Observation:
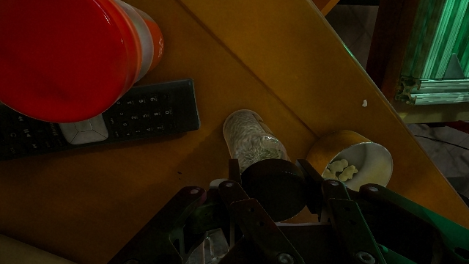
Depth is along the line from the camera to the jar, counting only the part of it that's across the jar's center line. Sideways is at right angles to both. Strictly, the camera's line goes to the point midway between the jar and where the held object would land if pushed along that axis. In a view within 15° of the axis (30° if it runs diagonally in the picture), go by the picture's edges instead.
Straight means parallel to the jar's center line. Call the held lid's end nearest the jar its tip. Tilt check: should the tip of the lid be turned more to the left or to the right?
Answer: left
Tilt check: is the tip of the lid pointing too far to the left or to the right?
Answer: right
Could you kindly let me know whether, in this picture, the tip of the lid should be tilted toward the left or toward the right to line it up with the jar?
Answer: The tip should be tilted toward the left.
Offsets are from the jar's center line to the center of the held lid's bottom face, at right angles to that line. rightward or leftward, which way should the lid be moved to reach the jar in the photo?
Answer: rightward
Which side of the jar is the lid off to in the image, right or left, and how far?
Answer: Left, 1.4 mm
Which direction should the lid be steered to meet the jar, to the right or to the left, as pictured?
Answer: It should be steered to the right.
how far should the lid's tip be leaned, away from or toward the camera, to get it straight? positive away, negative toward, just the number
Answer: +3°
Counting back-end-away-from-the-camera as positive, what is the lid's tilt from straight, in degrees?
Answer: 3 degrees
